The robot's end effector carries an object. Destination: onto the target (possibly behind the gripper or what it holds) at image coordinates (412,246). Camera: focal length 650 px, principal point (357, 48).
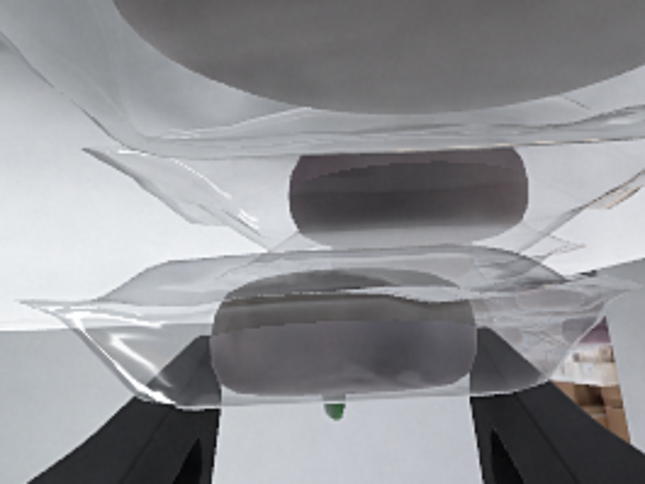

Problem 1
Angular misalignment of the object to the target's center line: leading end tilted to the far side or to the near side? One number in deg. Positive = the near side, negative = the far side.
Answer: -4

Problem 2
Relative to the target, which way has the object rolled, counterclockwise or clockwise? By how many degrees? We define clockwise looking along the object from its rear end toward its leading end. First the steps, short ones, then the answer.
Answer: Across its leading end, its midline runs from (189, 282) to (494, 269)
Matched to the target, that would run from (189, 283) to (494, 269)
So it's rolled about 1° clockwise
So: clockwise, 1°

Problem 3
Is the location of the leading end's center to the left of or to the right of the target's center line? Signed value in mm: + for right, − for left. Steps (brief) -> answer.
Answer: Leading end at (341, 276), target at (412, 246)
Gap along the axis ≈ 4.2 mm
Pushed straight on, it lands at (341, 249)
Its miss has a component of 71.3 px left
Scale that way ≈ 5.92 px/mm
Offset = 71.3 / 5.92 = 12.0 mm
So: -12.0
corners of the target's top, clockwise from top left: (245, 229), (599, 212), (522, 258), (289, 269)
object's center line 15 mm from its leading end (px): (344, 377)
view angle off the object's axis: 80°
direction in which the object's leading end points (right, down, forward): [-0.04, -0.87, 0.48]
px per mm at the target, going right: 5.9
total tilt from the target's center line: 4°
